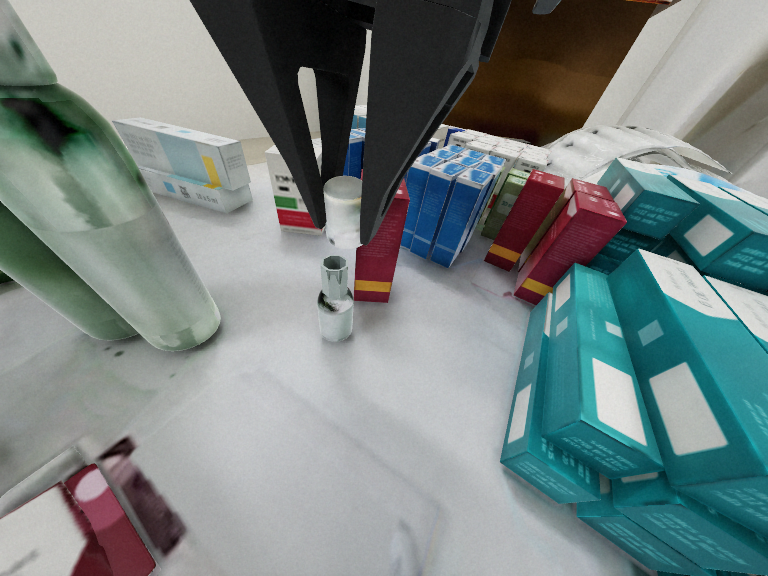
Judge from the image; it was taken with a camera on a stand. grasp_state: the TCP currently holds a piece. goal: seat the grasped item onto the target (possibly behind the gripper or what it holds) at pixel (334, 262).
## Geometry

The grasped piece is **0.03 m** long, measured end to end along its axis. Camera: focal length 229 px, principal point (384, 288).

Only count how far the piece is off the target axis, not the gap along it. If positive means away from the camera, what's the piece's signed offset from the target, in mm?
-4.4 mm
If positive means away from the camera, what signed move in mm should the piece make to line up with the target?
+4.4 mm
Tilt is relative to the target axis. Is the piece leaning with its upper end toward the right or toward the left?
Its upper end is leaning toward the left.
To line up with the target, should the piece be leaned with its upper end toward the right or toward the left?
Its upper end should be leaned toward the right.
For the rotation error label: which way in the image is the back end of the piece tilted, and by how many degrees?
Left, 4°
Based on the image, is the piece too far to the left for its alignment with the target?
No
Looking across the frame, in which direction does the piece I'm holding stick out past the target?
To the right.
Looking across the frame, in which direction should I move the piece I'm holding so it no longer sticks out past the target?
To the left.
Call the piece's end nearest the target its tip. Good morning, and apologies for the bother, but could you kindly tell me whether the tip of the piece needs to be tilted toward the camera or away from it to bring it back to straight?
Toward
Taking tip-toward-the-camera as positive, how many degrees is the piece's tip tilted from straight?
-15 degrees
